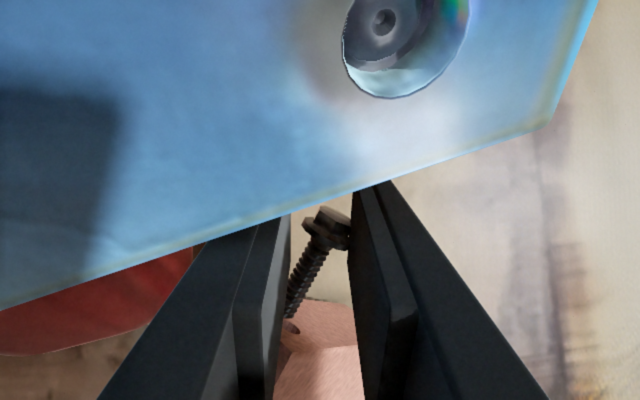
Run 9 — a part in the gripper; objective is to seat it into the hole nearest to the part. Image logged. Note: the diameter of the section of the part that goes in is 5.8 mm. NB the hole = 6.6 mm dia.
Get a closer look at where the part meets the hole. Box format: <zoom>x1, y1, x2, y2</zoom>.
<zoom>220, 190, 390, 360</zoom>
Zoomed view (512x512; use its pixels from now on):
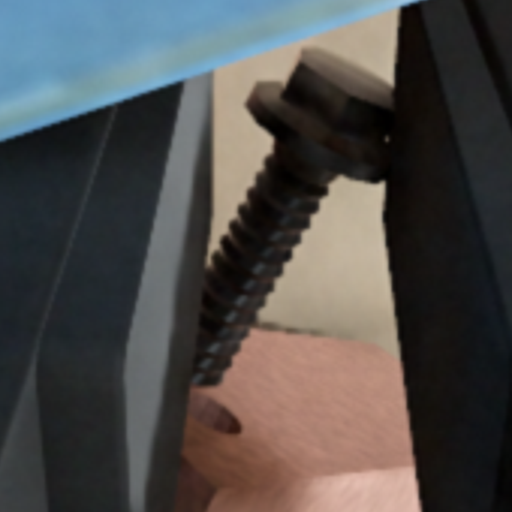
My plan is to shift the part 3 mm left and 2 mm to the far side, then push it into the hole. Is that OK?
No. That move goes the wrong way. Tilt the part's rear end 13° to the far side, pivoting on its leading end. Shift the part 3 mm right and 2 mm to the far side. Then guide it straight in.
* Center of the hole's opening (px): (208,411)
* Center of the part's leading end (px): (188,370)
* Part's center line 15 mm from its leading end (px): (273,216)
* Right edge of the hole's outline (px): (242,431)
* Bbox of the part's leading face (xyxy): [156, 346, 220, 394]
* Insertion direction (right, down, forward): [-0.48, 0.88, -0.03]
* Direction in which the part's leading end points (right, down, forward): [-0.46, 0.86, 0.19]
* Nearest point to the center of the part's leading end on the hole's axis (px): (223,381)
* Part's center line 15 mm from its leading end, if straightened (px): (277,206)
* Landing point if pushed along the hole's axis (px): (172,400)
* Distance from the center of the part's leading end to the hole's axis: 4 mm
